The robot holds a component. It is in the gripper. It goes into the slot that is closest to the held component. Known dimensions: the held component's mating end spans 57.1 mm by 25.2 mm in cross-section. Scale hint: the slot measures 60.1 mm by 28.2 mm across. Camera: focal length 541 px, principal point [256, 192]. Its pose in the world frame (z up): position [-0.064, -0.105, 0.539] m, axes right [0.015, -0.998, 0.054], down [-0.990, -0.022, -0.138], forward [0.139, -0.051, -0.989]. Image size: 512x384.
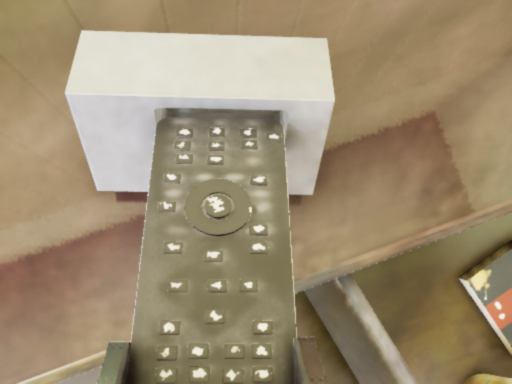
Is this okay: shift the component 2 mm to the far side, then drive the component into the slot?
No. That move goes the wrong way. Move the component 2 mm to the near side. Then push it straight in.
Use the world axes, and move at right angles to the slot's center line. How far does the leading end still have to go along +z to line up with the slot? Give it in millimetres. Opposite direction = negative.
2
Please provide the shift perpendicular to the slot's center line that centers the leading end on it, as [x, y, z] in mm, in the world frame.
[0.9, -0.6, 1.7]
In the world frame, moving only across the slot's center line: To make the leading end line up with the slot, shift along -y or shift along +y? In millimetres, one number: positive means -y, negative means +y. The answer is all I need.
1
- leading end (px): [220, 134]
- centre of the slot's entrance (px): [221, 130]
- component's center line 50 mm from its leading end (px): [218, 226]
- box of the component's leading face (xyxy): [161, 115, 279, 150]
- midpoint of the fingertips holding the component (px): [213, 353]
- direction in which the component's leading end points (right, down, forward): [-0.02, -0.82, 0.57]
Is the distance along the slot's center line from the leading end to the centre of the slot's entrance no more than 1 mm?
yes
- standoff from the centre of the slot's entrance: 1 mm
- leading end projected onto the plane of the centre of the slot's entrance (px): [220, 132]
